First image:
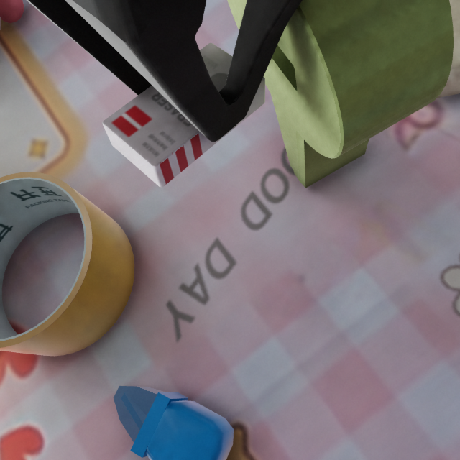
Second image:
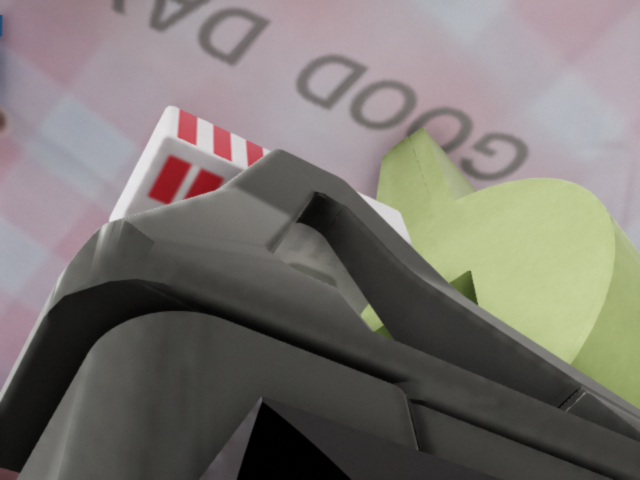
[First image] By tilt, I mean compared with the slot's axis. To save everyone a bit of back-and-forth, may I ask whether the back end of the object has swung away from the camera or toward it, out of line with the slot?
Toward
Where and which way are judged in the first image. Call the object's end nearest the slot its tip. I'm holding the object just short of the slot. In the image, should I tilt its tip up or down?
Down
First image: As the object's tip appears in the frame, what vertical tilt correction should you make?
Tip tilted down
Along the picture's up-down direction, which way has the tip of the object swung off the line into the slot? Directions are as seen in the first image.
Upward
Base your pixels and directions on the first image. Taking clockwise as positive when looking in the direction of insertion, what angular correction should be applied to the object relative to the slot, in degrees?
2°
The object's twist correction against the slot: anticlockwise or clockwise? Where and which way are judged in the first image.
The twist correction is clockwise.
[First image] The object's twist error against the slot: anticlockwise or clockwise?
The twist error is anticlockwise.
